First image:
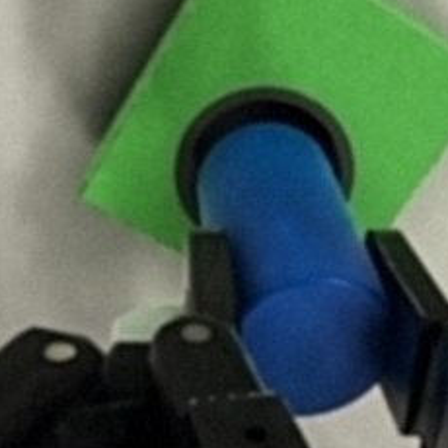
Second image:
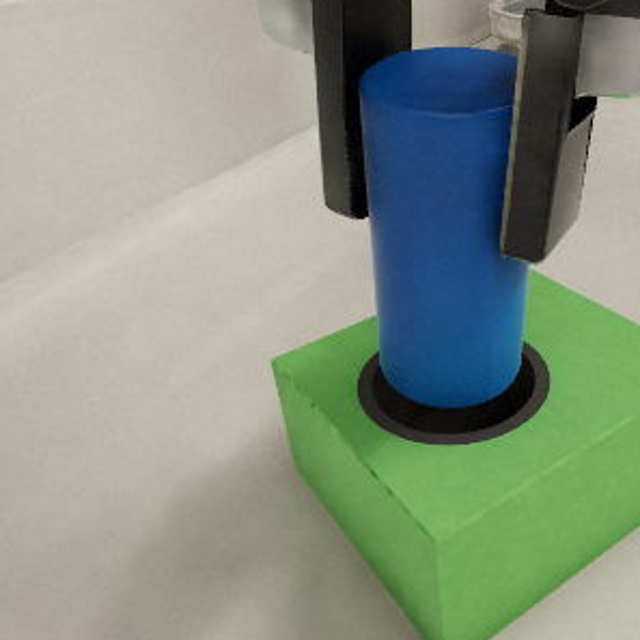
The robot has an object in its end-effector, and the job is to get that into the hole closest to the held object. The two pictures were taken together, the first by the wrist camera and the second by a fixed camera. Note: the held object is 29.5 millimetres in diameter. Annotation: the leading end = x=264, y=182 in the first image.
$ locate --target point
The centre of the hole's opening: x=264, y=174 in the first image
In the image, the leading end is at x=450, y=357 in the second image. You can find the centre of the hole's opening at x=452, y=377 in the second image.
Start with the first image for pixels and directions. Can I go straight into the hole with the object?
No. Tilt the object's rear end 6° to the left and 6° nearer to the camera, pivoting on its leading end. Then slide it straight in.

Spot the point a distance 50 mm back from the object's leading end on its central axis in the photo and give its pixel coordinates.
x=301, y=315

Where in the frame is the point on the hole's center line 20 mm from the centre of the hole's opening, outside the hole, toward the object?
x=267, y=209

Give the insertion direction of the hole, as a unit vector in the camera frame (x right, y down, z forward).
[0.12, -0.35, 0.93]

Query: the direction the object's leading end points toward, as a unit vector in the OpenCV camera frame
[0.01, -0.43, 0.90]

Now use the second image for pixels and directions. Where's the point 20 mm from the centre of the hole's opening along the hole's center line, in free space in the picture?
x=447, y=298

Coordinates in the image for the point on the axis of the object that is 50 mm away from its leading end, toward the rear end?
x=451, y=139

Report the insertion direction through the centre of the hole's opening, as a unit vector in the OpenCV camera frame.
[0.07, 0.87, 0.49]

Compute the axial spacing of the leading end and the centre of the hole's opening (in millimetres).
5.2 mm

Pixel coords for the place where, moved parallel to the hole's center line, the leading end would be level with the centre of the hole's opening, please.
x=451, y=377

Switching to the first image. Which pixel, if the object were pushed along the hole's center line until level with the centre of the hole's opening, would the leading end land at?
x=263, y=174
